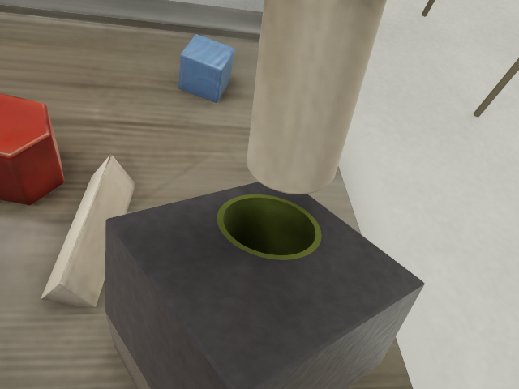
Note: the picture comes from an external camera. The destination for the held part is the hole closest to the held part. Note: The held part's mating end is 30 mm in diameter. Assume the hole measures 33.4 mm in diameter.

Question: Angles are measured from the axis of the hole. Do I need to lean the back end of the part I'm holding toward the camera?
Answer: No.

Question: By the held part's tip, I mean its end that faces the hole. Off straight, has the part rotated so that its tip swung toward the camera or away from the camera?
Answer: Away from the camera

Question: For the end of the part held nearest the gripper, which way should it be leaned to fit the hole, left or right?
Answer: right

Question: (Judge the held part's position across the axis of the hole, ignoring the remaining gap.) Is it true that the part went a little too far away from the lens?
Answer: Yes

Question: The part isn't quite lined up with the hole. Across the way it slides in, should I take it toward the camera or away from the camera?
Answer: toward
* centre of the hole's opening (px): (269, 223)
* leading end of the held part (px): (291, 165)
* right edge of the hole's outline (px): (316, 236)
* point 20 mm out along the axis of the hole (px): (282, 175)
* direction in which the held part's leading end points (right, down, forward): [-0.10, 0.74, 0.67]
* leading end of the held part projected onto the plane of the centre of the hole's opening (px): (276, 219)
